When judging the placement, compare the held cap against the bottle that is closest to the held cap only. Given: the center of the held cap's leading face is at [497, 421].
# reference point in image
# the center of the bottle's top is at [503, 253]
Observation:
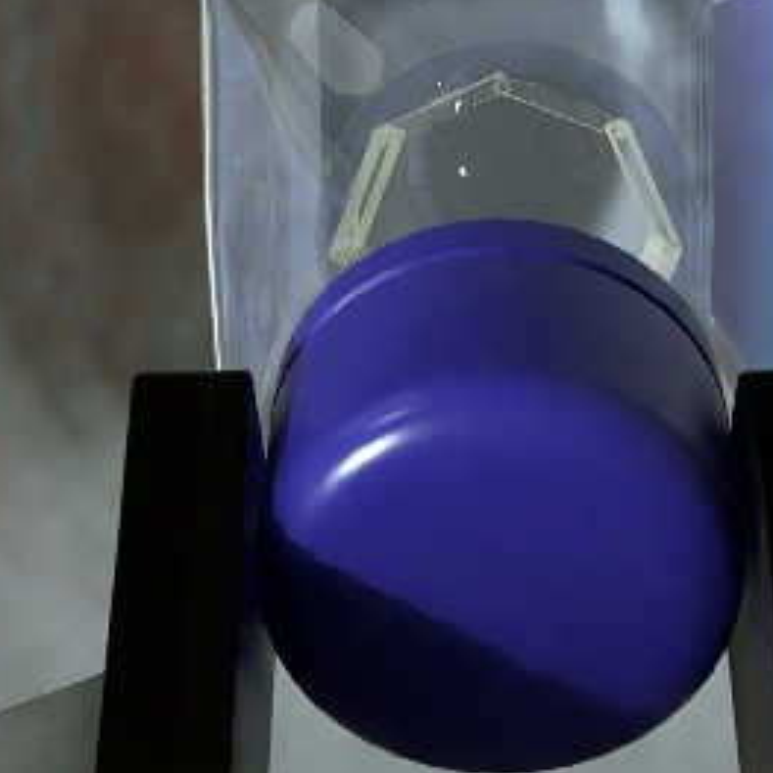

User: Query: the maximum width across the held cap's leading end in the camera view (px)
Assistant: 450 px
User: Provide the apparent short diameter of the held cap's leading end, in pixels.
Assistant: 382 px
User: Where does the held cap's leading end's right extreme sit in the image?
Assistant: [724, 421]
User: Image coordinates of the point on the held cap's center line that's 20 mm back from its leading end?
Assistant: [498, 589]
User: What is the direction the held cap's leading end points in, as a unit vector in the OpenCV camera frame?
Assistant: [0.04, -0.57, 0.82]
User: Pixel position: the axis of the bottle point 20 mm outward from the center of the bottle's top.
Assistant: [499, 278]
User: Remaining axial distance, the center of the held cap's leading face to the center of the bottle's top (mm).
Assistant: Hard to tell from nearly end-on: roughly 0 to 13 mm. A side view would help.
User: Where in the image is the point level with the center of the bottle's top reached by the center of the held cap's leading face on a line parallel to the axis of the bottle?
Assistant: [500, 398]
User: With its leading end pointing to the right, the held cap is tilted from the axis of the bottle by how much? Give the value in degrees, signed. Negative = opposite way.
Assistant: -1
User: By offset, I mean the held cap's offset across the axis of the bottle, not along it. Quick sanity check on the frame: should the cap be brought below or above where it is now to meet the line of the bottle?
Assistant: Above
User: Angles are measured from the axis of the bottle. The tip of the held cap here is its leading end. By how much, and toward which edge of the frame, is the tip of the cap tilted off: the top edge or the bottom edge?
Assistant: 23° toward the top edge
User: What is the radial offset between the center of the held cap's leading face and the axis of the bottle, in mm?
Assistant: 10.9 mm
